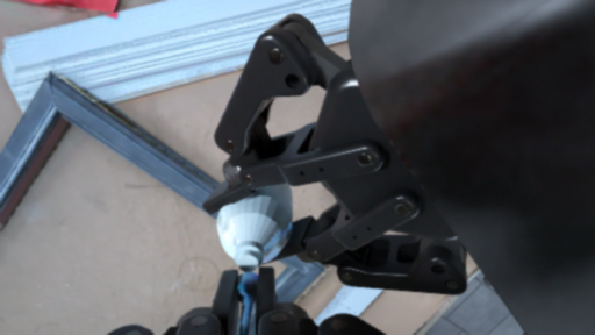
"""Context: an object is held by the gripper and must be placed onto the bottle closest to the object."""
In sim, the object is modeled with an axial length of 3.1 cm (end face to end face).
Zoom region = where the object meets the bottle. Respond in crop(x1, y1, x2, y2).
crop(160, 215, 280, 335)
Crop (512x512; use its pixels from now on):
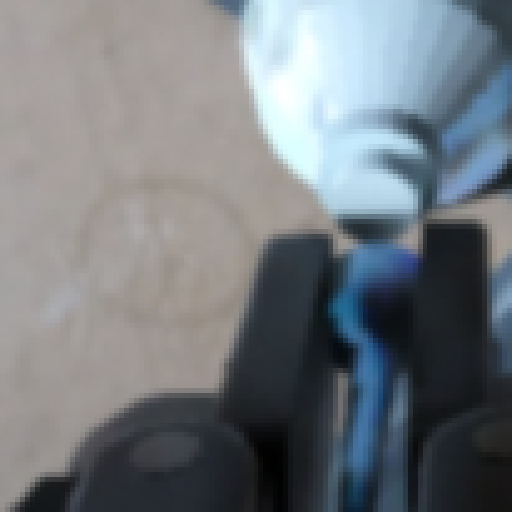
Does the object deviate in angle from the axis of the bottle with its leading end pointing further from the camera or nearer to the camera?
Further
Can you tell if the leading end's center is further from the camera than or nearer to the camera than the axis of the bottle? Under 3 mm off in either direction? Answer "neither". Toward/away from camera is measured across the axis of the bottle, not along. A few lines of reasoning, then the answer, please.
Leading end at x=378, y=298, bottle at x=374, y=207
Gap along the axis ≈ 2.8 mm
Pushed straight on, it lands at x=380, y=281
Its miss has a component of 73.5 px further from the camera
Scale that way ≈ 8.18 px/mm
Offset = 73.5 / 8.18 = 9.0 mm
=> Further
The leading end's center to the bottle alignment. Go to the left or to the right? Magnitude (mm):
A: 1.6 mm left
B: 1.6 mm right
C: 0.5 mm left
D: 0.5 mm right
A
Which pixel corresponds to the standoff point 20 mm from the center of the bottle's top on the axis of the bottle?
x=356, y=337
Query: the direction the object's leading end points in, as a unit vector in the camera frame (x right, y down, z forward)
[-0.05, -0.27, 0.96]
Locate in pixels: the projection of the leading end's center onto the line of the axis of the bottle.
x=372, y=223
